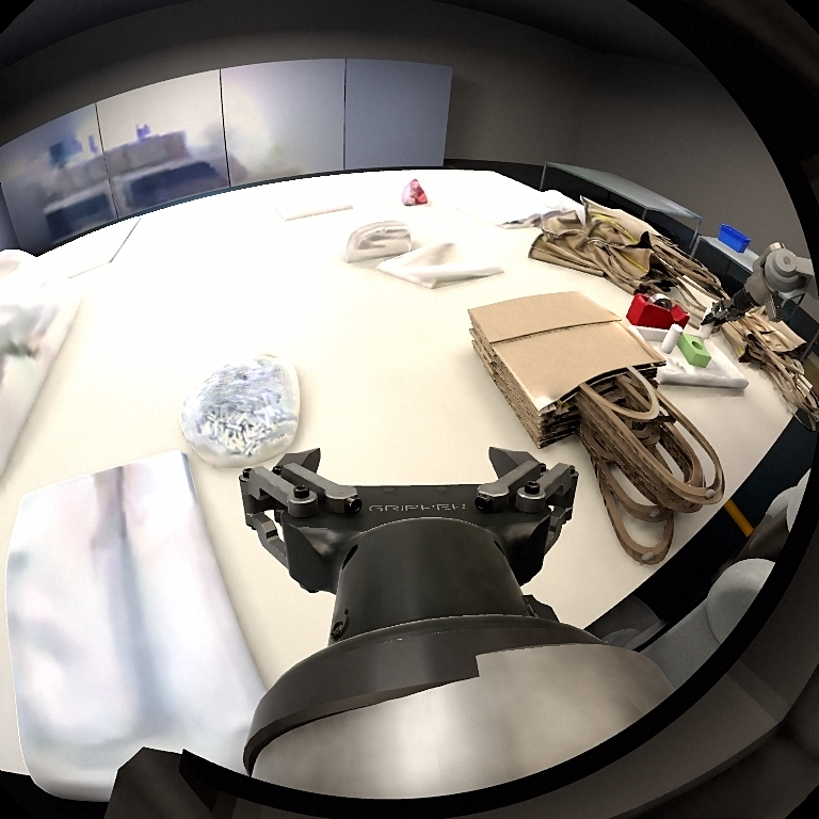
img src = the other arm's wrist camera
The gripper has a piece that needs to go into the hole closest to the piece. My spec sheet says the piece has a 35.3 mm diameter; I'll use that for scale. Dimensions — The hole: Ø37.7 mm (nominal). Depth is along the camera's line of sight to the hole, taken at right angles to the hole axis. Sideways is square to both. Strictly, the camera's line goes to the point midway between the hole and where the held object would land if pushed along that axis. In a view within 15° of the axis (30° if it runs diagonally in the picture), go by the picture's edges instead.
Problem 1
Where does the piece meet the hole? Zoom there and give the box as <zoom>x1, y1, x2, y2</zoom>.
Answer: <zoom>640, 280, 750, 390</zoom>
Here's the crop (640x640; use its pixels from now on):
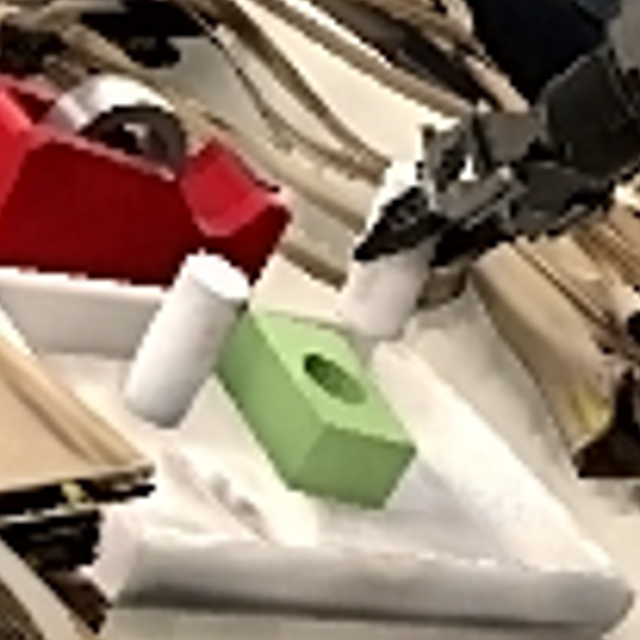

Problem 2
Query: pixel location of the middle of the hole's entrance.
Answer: x=334, y=379

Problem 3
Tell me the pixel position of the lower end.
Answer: x=368, y=325

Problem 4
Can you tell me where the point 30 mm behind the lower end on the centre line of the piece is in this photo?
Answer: x=390, y=269

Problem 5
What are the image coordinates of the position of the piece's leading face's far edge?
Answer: x=373, y=317

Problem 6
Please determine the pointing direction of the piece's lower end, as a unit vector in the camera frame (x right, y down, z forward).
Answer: [-0.04, 0.79, 0.61]

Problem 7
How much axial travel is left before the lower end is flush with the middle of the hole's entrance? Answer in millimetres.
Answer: Unclear at this size: about 0 to 86 mm. A closer look would help.

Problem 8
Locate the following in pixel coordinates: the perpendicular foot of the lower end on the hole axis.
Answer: x=366, y=322

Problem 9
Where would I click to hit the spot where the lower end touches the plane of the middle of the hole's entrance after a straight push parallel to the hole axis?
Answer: x=336, y=383
